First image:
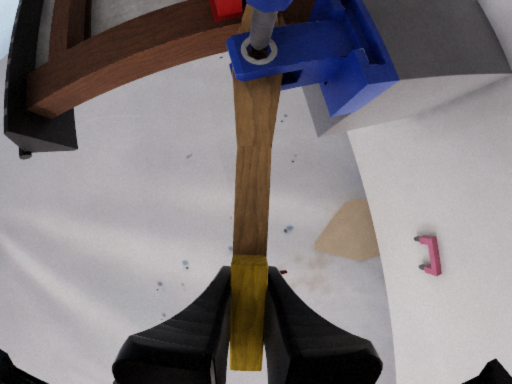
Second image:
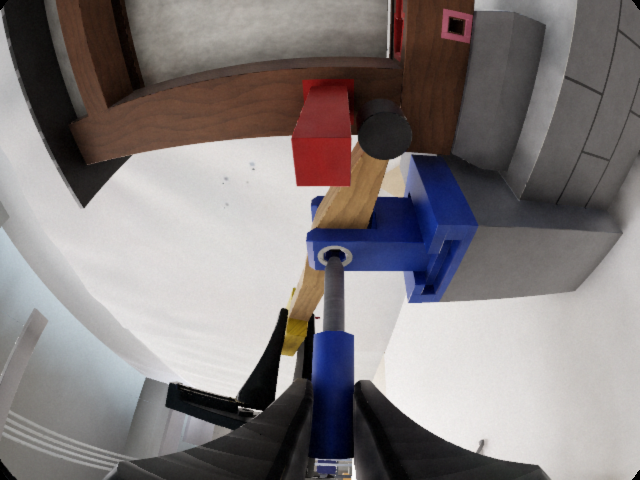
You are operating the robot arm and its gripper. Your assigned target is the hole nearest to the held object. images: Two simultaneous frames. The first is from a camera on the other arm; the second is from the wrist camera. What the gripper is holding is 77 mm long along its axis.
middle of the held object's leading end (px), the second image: (334, 259)
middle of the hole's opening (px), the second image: (334, 257)
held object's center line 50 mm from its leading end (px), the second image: (332, 379)
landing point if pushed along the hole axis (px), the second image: (334, 255)
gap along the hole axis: 2 mm
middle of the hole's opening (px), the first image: (259, 49)
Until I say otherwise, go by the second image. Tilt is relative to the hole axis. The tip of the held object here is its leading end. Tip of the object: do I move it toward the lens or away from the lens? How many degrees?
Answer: Away from the lens, 4°
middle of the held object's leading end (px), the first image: (258, 45)
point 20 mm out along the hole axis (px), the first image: (262, 21)
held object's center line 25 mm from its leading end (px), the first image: (265, 11)
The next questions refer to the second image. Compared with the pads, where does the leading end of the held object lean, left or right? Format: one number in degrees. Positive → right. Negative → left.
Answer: 0
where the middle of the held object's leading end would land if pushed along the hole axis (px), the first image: (258, 47)
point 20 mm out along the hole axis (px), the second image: (334, 297)
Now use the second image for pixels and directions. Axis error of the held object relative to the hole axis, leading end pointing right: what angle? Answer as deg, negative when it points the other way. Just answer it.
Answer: -1
